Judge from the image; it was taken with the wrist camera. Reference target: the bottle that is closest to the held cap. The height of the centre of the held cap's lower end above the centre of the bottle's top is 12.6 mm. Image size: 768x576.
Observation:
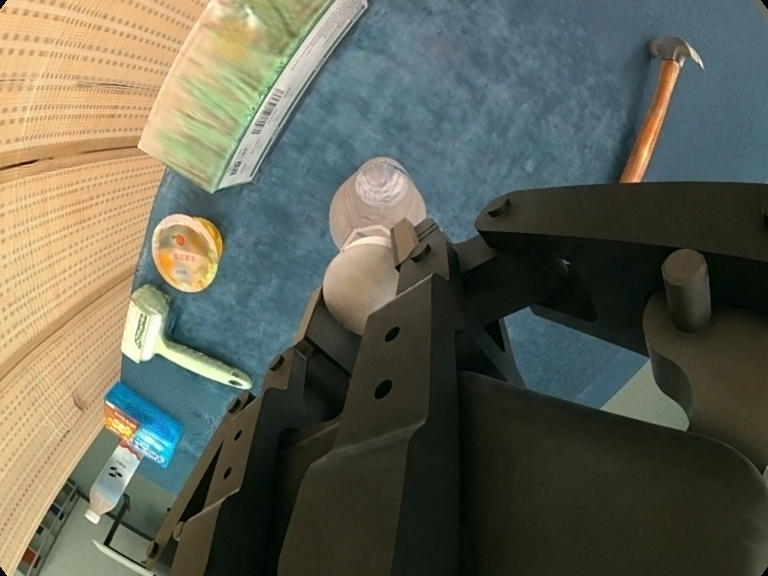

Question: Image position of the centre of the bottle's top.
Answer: [373, 256]
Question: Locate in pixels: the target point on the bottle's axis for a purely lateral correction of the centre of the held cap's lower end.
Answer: [371, 268]
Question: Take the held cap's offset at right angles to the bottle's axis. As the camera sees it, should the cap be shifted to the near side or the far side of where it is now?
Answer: the near side
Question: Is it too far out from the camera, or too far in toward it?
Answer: Too far out from the camera, 3.9 mm.
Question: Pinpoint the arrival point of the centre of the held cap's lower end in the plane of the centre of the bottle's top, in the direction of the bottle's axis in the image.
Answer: [377, 266]
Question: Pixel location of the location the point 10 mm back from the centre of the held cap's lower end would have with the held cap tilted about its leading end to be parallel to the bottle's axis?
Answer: [375, 292]
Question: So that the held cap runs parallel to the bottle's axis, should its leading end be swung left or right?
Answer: left
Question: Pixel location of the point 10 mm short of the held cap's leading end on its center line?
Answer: [372, 289]
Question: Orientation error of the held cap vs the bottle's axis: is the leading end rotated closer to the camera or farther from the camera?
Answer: farther
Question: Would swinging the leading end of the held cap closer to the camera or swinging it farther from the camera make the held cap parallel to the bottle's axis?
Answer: closer
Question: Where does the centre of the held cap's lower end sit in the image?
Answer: [376, 279]
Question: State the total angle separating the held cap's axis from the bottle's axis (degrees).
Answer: 9 degrees
